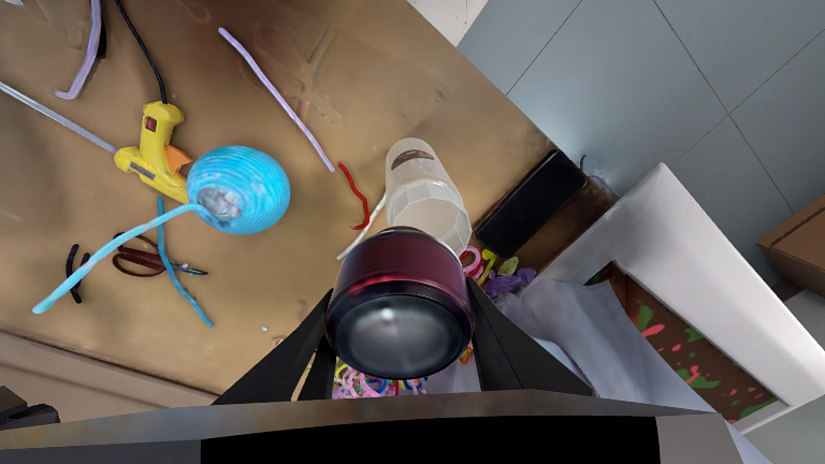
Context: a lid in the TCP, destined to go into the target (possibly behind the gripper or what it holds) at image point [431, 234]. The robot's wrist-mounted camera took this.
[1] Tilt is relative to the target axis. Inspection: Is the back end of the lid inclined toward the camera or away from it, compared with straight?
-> The back end is inclined 2.1° away from the camera.

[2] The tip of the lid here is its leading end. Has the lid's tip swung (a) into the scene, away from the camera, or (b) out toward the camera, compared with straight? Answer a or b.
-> b

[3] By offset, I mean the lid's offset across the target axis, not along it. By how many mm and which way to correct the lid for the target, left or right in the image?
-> 22.1 mm right

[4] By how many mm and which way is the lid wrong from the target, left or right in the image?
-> 22.1 mm left

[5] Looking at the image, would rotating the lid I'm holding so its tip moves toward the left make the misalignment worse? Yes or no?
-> No

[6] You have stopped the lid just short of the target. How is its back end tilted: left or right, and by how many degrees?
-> Left, 4.5°

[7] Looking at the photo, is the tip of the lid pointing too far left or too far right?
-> It's pointing too far right.

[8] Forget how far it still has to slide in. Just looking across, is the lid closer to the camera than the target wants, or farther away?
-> closer

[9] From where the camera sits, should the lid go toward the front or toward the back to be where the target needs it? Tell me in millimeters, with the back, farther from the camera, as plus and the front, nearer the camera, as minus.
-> +7.7 mm

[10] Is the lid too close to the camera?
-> Yes.
